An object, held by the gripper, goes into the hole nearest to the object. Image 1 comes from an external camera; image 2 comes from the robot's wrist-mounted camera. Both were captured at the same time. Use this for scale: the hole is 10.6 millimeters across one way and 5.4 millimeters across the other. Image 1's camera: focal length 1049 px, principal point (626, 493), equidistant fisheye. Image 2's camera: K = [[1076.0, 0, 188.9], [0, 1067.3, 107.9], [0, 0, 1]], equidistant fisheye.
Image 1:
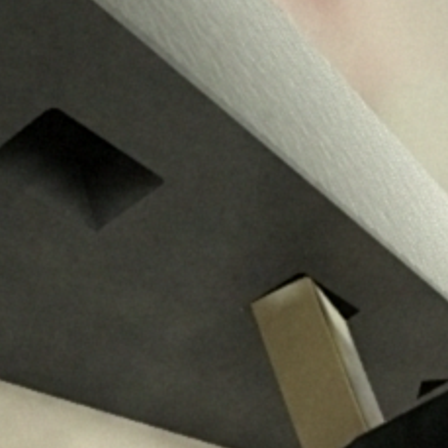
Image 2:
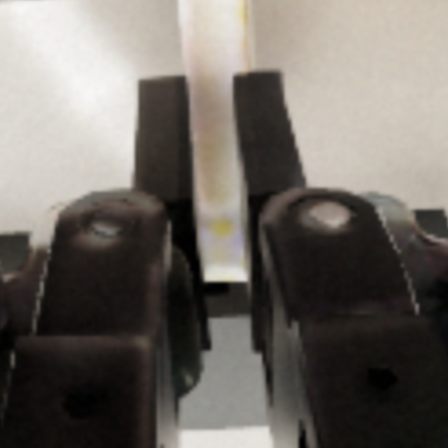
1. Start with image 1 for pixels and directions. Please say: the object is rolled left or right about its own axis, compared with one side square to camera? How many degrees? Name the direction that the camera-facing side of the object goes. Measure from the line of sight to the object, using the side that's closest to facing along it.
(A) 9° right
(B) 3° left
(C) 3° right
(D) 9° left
D
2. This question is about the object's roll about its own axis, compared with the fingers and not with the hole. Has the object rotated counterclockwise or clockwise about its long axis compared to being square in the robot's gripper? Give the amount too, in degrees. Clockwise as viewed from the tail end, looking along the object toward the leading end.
12° clockwise
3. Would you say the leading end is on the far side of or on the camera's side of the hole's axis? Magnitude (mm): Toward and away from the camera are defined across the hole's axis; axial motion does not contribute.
6.4 mm to the camera's side
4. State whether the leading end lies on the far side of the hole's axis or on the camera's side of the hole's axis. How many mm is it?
6.4 mm to the camera's side
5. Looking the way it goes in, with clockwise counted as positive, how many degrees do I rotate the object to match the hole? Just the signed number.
-11
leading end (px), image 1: (299, 308)
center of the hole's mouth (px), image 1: (303, 310)
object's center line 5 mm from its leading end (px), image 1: (322, 370)
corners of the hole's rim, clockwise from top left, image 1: (240, 309), (301, 270), (361, 311), (306, 344)
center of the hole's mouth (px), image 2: (194, 285)
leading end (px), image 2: (232, 275)
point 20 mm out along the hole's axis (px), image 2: (183, 178)
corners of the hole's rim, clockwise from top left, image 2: (161, 277), (228, 273), (228, 294), (159, 297)
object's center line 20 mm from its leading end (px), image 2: (224, 163)
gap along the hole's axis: 3.0 mm
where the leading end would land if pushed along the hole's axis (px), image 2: (234, 290)
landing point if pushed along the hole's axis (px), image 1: (285, 273)
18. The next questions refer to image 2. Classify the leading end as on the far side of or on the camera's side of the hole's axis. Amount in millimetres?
2.1 mm to the camera's side
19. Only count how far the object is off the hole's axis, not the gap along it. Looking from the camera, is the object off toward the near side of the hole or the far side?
Near side
